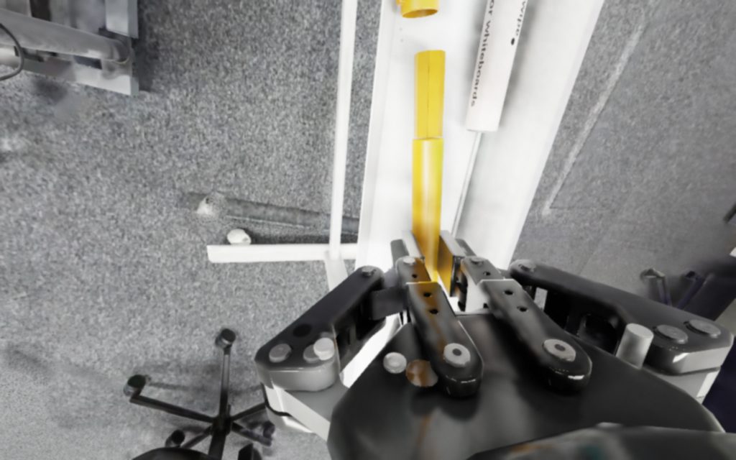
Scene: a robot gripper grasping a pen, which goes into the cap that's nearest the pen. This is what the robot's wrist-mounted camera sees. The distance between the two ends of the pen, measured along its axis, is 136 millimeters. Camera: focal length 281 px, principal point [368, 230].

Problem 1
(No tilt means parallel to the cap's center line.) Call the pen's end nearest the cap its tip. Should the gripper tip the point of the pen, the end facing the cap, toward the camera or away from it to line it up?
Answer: Toward the camera
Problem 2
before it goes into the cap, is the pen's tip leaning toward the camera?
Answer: no
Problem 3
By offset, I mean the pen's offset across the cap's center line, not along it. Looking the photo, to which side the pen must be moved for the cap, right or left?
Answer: Left
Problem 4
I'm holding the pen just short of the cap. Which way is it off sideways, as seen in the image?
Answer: Right.
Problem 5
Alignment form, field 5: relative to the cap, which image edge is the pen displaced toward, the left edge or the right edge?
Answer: Right edge
